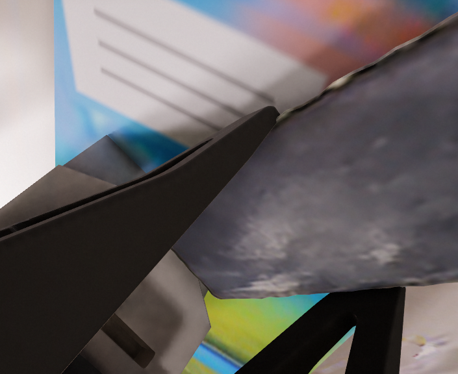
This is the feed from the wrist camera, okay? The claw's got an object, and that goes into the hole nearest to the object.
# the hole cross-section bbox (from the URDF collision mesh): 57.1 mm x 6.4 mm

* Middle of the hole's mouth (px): [92, 306]
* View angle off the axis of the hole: 17°
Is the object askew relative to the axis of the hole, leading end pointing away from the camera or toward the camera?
Toward
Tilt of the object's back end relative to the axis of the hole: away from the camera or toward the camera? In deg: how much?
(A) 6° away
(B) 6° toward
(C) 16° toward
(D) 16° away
A
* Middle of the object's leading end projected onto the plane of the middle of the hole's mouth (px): [174, 254]
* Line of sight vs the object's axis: 37°
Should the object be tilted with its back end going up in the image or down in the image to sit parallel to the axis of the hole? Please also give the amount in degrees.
Down, 8°
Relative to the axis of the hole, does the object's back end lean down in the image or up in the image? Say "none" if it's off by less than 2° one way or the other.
Up
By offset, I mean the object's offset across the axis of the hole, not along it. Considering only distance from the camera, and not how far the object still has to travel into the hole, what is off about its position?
It is too far from the camera
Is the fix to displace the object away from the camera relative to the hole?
No
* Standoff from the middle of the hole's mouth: 1.1 mm
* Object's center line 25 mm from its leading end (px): [220, 241]
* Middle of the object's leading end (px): [176, 254]
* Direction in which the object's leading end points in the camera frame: [-0.65, 0.31, 0.70]
